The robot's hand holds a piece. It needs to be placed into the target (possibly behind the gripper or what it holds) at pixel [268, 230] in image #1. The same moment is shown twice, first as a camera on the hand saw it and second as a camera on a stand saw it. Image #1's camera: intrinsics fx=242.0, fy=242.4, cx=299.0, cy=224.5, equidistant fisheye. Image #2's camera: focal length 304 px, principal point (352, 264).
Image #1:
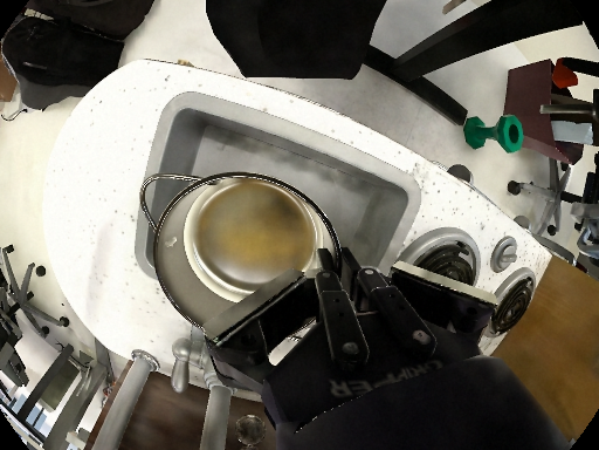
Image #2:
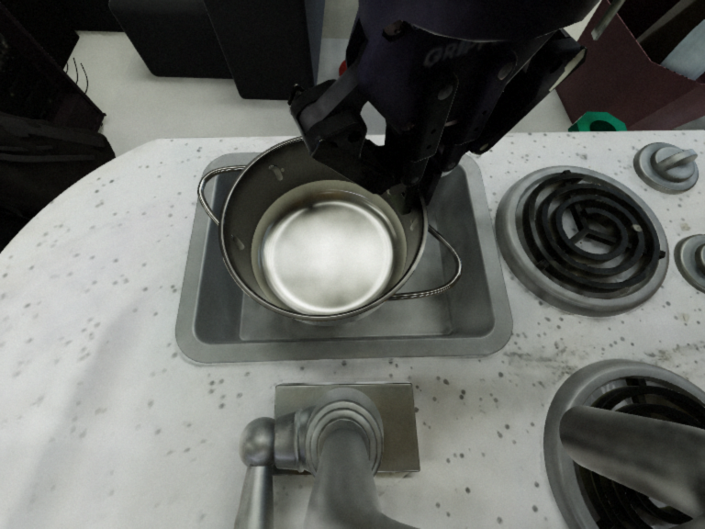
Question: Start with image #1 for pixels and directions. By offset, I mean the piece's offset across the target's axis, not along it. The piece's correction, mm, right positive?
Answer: 11.2 mm
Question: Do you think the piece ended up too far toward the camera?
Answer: No
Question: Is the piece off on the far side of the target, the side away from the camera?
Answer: Yes
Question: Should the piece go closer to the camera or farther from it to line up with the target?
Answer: Closer
